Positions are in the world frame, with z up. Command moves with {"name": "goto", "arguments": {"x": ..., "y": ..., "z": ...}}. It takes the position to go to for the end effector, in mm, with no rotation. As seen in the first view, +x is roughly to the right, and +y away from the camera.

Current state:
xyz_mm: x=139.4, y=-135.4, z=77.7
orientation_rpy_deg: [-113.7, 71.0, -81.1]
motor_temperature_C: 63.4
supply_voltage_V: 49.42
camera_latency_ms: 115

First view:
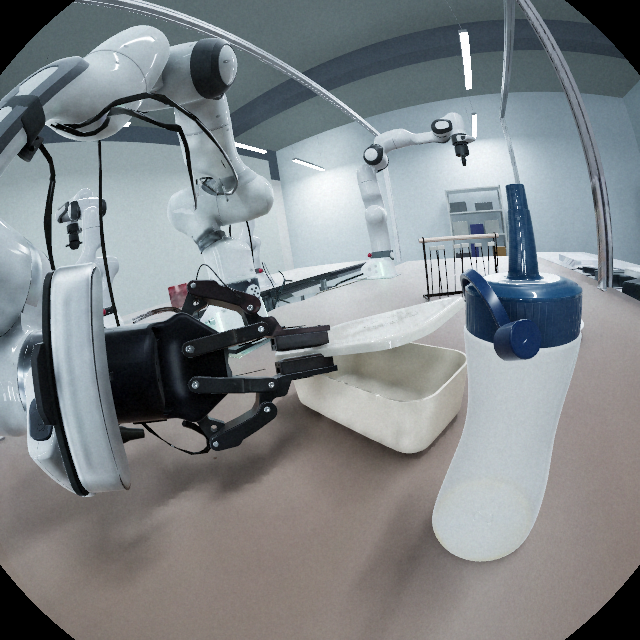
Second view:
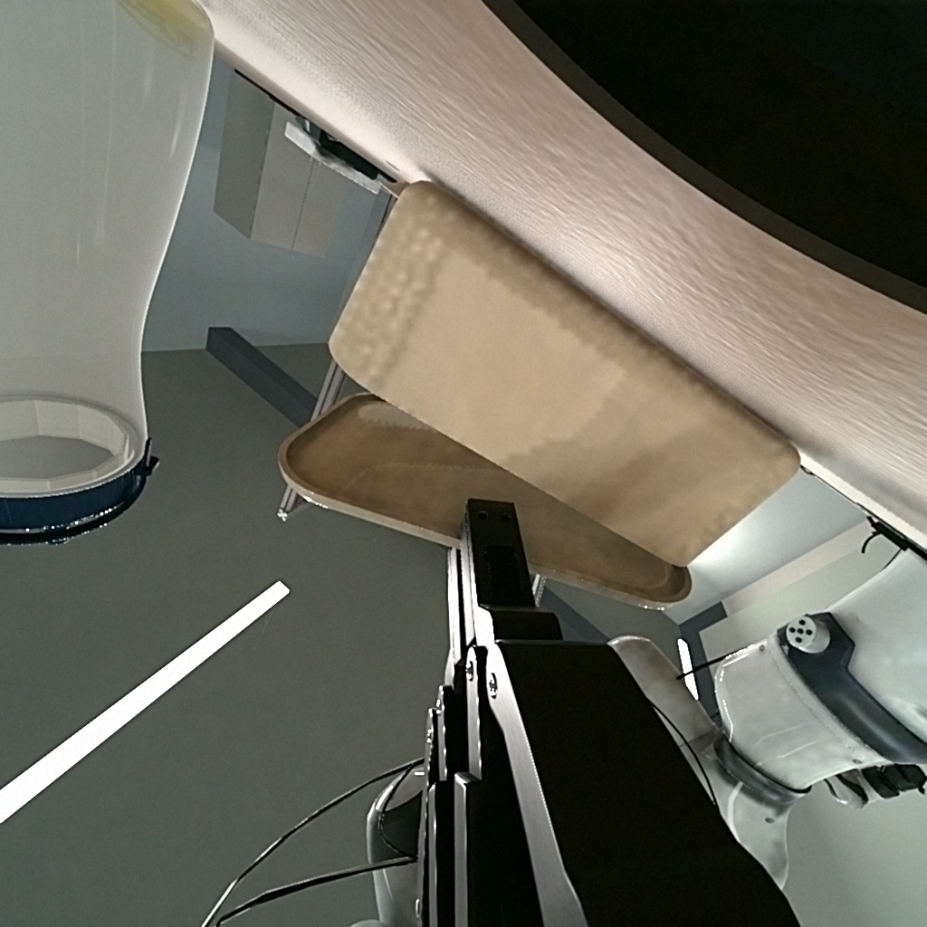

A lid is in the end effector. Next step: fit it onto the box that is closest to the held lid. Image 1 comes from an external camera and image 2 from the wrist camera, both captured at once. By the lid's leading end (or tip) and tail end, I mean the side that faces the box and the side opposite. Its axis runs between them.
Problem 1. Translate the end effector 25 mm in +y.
{"name": "goto", "arguments": {"x": 139.4, "y": -110.4, "z": 77.7}}

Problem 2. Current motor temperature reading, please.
63.4 C
